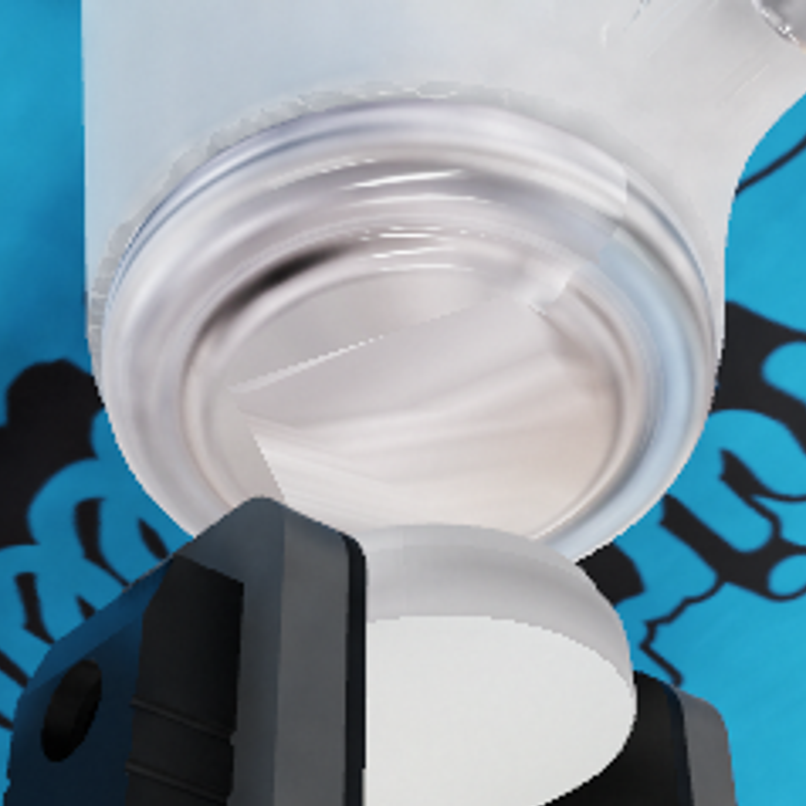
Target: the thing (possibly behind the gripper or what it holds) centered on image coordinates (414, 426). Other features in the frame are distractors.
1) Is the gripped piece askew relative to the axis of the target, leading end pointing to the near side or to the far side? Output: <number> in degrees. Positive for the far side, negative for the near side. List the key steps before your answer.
Leading end at [419, 635]
10 mm back along its center line: [427, 754]
If it were straight, that would be at [424, 745]
The difference has a component of 10.1 px to the far side
At about 8.63 px/mm, that's 10.1 / 8.63 = 1.2 mm
Its back end leans asin(1.2 / 10) = 7° that way, so its leading end points to the near side
Answer: -7
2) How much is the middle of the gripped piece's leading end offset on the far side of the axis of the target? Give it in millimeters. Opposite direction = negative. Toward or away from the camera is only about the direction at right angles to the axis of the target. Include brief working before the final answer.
Leading end at [419, 635], target at [414, 426]
Gap along the axis ≈ 32.4 mm
Pushed straight on, it lands at [404, 346]
Its miss has a component of 80.2 px to the near side
Scale that way ≈ 8.56 px/mm
Offset = 80.2 / 8.56 = 9.4 mm
Answer: -9.4
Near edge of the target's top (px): [405, 246]
